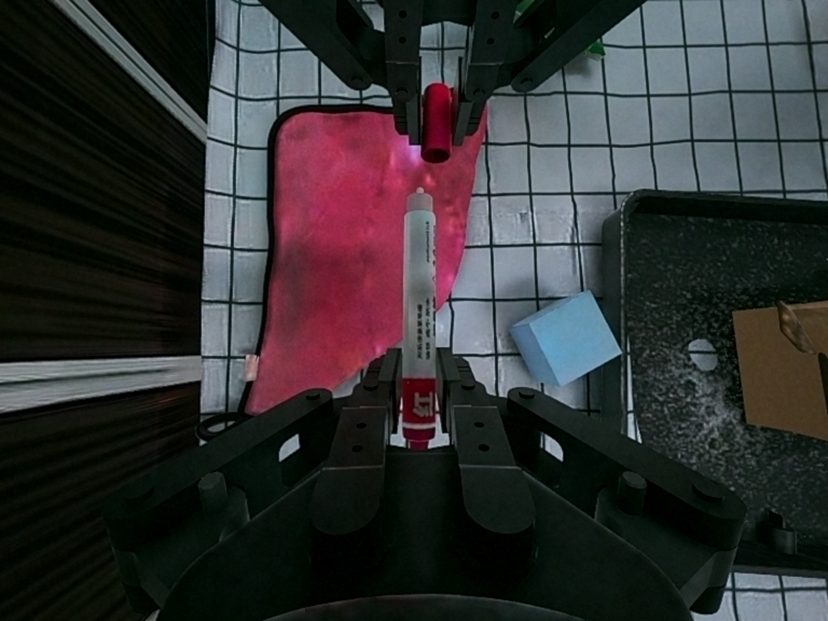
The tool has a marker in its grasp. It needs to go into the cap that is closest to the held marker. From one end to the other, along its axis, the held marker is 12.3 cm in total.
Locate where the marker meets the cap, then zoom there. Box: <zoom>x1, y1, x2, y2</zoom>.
<zoom>320, 100, 510, 290</zoom>
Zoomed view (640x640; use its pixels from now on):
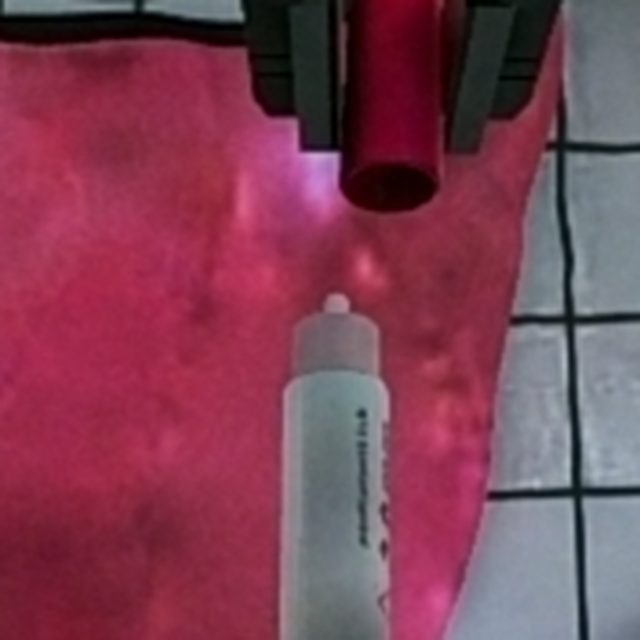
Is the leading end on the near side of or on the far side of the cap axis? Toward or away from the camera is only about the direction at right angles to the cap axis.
Near side
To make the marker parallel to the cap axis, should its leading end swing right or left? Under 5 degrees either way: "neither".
neither
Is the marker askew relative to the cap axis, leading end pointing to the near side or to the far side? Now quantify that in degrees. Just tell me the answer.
Far side, 5 degrees
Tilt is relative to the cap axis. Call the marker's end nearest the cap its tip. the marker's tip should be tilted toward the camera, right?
yes
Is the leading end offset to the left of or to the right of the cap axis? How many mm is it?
Left, 7.9 mm
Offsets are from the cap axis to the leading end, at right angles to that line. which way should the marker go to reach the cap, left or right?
right
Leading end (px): [336, 295]
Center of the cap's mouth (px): [390, 188]
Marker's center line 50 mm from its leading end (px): [335, 625]
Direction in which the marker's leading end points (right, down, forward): [0.01, -0.98, 0.17]
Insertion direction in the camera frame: [0.02, -1.00, 0.09]
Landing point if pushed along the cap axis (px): [338, 157]
